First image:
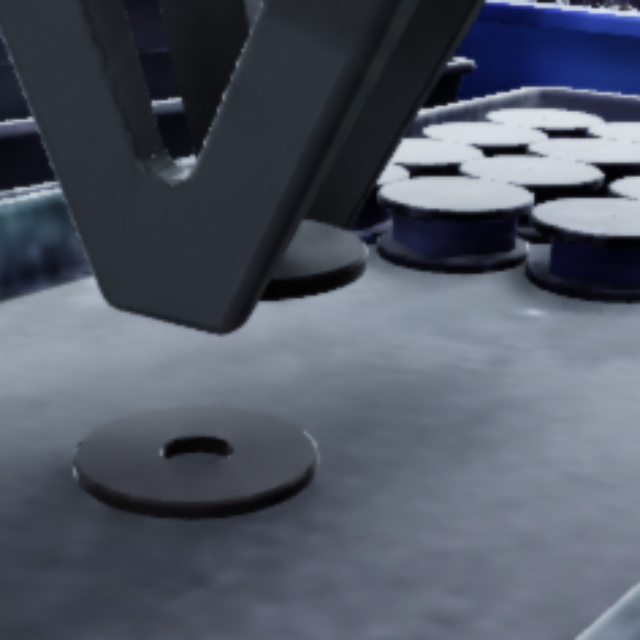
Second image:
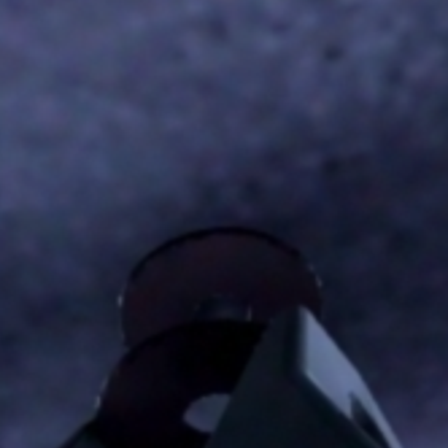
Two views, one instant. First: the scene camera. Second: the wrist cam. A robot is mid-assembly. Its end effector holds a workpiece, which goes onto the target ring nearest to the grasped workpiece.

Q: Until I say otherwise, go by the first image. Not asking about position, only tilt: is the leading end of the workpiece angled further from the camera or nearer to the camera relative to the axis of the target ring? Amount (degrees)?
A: 0°

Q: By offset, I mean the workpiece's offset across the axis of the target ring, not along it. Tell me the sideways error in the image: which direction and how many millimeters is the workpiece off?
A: Right, 4.9 mm

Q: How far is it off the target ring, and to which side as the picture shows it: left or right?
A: 4.9 mm to the right

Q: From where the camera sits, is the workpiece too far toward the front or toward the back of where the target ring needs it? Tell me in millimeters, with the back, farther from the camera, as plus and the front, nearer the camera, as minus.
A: -2.7 mm

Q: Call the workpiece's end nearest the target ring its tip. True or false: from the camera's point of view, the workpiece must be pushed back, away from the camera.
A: True
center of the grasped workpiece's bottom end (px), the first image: [233, 264]
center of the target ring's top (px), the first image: [196, 449]
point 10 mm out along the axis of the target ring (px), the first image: [193, 370]
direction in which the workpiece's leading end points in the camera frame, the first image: [-0.03, 0.87, 0.49]
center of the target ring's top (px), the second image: [222, 318]
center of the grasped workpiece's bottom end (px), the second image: [215, 407]
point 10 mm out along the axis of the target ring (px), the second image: [228, 365]
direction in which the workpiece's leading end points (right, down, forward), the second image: [-0.13, -0.61, 0.78]
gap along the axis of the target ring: 23.1 mm
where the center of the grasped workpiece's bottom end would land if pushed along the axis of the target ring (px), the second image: [203, 292]
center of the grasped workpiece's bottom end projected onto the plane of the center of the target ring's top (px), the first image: [237, 458]
